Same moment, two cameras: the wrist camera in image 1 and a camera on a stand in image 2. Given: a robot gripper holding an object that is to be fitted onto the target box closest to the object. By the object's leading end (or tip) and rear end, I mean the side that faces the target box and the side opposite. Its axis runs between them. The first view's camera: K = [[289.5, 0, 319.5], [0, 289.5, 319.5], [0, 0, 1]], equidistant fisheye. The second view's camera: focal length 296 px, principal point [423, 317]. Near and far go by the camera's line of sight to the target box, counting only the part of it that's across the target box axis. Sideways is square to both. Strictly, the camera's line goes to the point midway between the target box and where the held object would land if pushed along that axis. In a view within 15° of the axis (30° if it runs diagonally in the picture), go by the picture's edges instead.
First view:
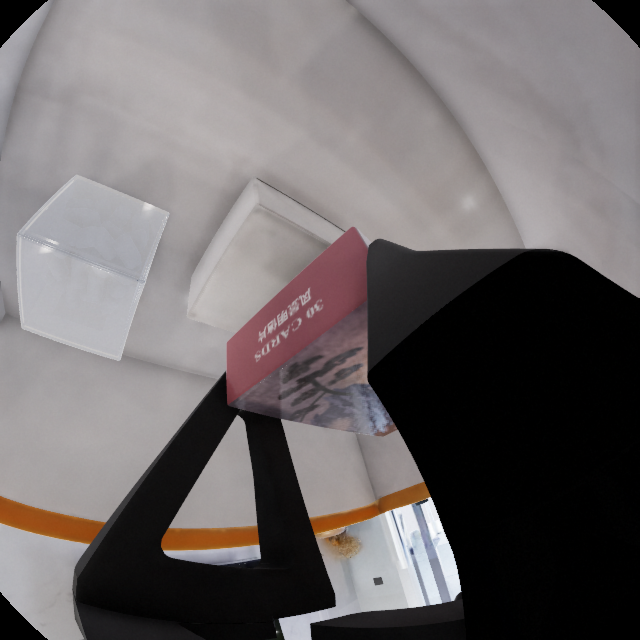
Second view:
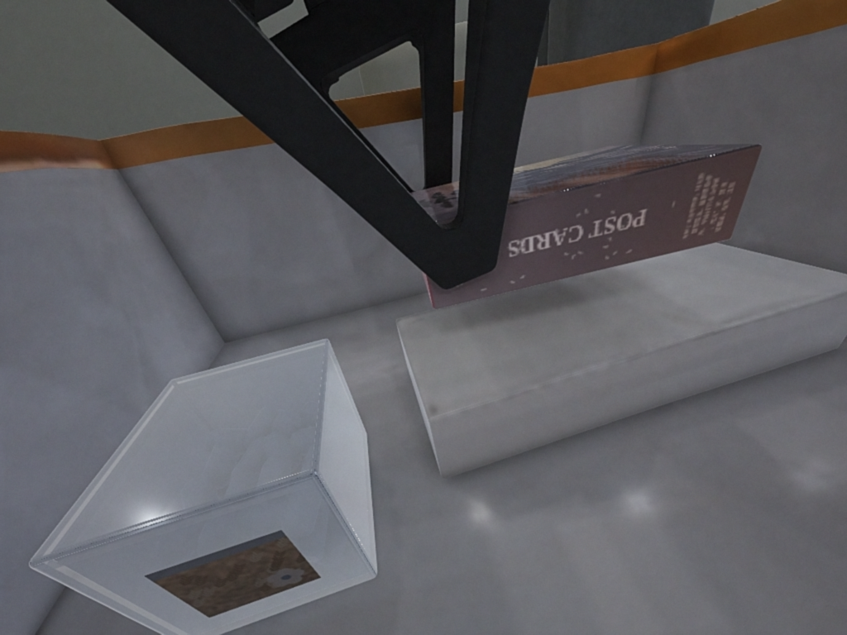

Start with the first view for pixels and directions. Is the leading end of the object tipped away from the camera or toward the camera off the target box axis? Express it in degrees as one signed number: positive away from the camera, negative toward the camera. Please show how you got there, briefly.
If it were straight, the object would be seen about 58° from end-on
It's seen about 56° from end-on
Its rear end leans 58 - 56 = 2° toward the camera, so its leading end points away from the camera
Answer: 2

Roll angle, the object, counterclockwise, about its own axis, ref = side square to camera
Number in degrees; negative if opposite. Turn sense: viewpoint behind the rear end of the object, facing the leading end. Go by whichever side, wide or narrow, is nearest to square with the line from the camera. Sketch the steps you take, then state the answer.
Across its leading end, its midline runs from [312, 376] to [425, 297]
Square to the camera, that would run from [297, 365] to [431, 314]
So it's rolled about 24° counterclockwise
Answer: 24

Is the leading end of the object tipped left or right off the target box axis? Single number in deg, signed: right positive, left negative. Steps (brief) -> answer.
Leading end at [364, 340]
10 mm back along its center line: [373, 363]
If it were straight, that would be at [373, 363]
The difference has a component of 0.6 px left
At about 2.89 px/mm, that's 0.6 / 2.89 = 0.2 mm
Its rear end leans asin(0.2 / 10) = 1° that way, so its leading end points right
Answer: 1

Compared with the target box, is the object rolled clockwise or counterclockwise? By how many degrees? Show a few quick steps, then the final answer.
Across its leading end, its midline runs from [312, 376] to [425, 297]
Matched to the target box, that would run from [318, 377] to [420, 293]
So it's rolled about 7° clockwise
Answer: clockwise, 7 degrees

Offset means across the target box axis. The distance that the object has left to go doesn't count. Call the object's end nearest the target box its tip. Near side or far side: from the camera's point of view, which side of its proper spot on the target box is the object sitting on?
Near side

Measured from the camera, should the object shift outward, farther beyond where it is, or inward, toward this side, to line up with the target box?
Outward

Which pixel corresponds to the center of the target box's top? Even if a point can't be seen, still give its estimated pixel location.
[360, 328]

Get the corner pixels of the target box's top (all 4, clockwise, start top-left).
[258, 201], [465, 333], [400, 380], [184, 319]

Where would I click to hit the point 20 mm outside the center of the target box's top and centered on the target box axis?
[374, 363]

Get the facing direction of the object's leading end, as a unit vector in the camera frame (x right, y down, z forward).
[-0.20, -0.73, 0.65]

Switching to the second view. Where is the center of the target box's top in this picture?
[604, 301]

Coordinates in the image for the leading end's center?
[538, 247]

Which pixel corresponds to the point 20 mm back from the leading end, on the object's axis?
[538, 186]

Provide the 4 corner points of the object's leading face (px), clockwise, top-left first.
[415, 251], [604, 206], [733, 240], [433, 312]

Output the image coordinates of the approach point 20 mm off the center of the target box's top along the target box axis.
[613, 247]

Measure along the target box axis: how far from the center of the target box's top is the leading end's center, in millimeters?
21.7 mm

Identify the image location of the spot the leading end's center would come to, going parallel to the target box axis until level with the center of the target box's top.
[536, 302]

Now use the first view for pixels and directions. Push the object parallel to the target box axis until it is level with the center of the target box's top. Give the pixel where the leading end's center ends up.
[347, 299]
